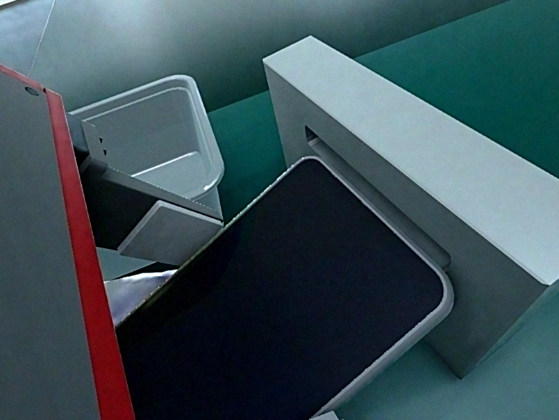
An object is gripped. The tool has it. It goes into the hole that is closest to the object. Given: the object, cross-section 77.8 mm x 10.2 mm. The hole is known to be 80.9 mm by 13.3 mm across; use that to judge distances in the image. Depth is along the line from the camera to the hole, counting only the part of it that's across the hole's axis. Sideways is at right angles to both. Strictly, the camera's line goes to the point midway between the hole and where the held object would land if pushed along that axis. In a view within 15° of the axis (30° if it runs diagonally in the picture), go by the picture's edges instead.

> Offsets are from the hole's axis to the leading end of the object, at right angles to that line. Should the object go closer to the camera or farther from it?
Farther
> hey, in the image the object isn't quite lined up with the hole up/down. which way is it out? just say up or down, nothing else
down
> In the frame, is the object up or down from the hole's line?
It's down from the line in the frame.
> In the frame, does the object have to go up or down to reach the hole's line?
It has to go up in the frame.
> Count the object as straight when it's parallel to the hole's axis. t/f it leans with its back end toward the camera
false
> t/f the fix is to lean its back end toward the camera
true
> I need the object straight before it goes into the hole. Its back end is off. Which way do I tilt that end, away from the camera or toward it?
Toward the camera.
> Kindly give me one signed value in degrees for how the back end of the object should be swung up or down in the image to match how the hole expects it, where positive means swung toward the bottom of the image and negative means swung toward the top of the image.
-9°
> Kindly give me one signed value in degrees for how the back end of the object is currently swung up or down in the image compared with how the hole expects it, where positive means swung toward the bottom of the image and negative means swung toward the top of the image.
+9°
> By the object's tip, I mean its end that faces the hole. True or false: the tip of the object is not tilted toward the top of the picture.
False
